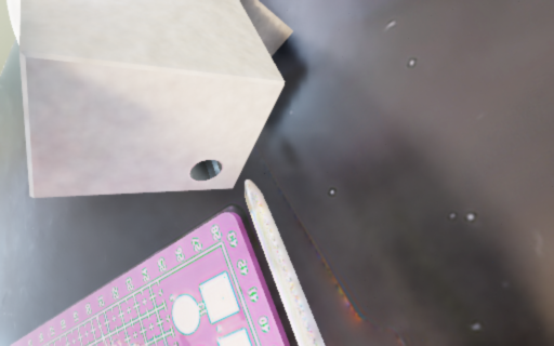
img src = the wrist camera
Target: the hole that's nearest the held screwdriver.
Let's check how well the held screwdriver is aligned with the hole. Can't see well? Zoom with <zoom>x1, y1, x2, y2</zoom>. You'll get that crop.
<zoom>90, 50, 350, 310</zoom>
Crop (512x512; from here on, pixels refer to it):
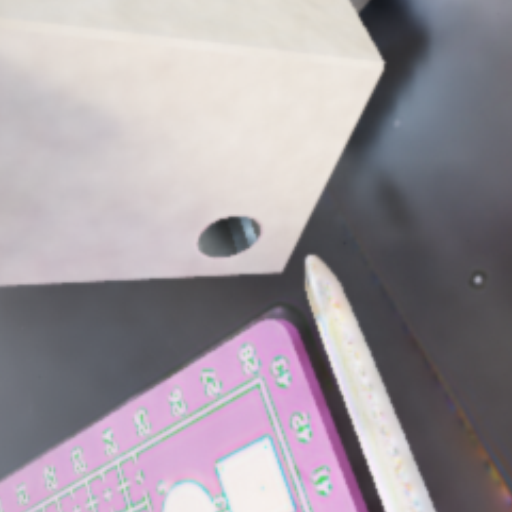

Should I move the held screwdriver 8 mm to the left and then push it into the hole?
No. Tilt the held screwdriver's tail end 10° nearer to the camera, pivoting on its leading end. Then make that move, and push it straight in.
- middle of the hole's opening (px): (228, 237)
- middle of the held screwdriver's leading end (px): (310, 255)
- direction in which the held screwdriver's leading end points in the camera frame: [-0.35, -0.85, 0.39]
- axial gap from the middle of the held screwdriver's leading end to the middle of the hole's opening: 7 mm
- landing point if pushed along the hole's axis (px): (292, 210)
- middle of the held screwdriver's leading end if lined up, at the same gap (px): (244, 284)
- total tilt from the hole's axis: 10°
